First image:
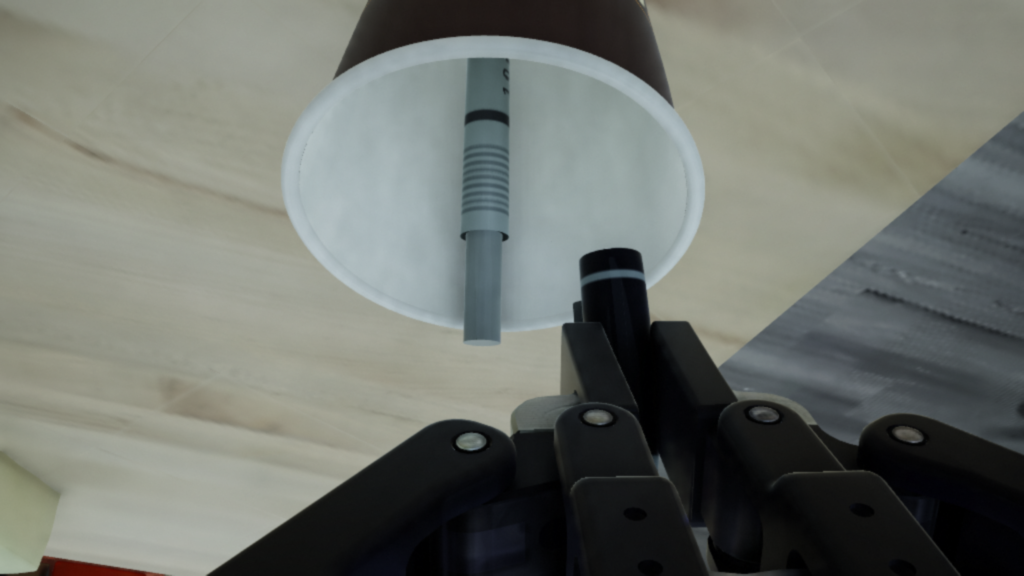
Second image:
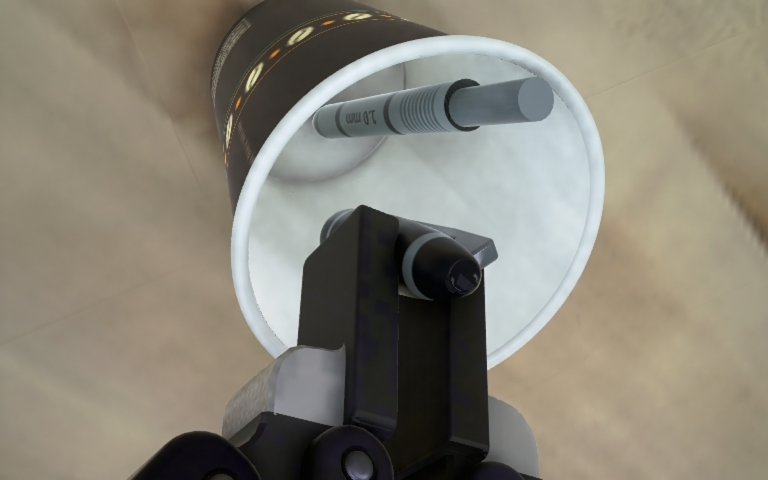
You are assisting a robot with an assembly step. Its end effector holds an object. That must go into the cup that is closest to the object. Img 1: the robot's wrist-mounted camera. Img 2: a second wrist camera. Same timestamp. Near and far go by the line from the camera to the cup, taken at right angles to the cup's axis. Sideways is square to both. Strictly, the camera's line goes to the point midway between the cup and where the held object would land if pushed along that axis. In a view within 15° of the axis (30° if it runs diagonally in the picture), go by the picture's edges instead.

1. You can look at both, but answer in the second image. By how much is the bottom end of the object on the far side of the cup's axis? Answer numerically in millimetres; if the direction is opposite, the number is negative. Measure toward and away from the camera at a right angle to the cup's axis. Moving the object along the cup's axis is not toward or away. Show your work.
The second image: leading end at (349, 239), cup at (431, 235)
The first image: leading end at (610, 257), cup at (493, 216)
Let g be the gap along the axis, d the offset away from the second image's camera, and s the offset to the right in the second image
s ≈ -14.3 mm
In the second image it looks -9.7 mm out along the axis: 0.58 g + 0.81 d + 0.05 s = -9.7
In the first image it looks 6.8 mm out along the axis: 0.75 g - 0.32 d + 0.57 s = 6.8
Solving: g = 11.6 mm, d = -19.4 mm
Final answer: -19.4
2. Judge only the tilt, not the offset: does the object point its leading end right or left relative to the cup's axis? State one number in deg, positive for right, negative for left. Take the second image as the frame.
-14
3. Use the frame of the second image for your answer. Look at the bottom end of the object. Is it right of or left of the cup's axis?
left
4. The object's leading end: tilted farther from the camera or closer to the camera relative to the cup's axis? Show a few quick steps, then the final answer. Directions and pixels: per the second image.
Leading end at (349, 239)
50 mm back along its center line: (463, 275)
If it were straight, that would be at (446, 390)
The difference has a component of 67.2 px closer to the camera
At about 5.11 px/mm, that's 67.2 / 5.11 = 13.2 mm
Its tail end leans asin(13.2 / 50) = 15° that way, so its leading end points farther from the camera
Final answer: farther
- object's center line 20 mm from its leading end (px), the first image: (619, 354)
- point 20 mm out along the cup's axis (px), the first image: (489, 292)
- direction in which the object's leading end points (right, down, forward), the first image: [-0.06, -0.96, 0.28]
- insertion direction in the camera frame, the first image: [0.03, -0.80, 0.60]
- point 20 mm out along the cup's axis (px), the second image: (468, 280)
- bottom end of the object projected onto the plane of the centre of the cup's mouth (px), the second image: (333, 214)
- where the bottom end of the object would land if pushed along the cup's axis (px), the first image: (608, 214)
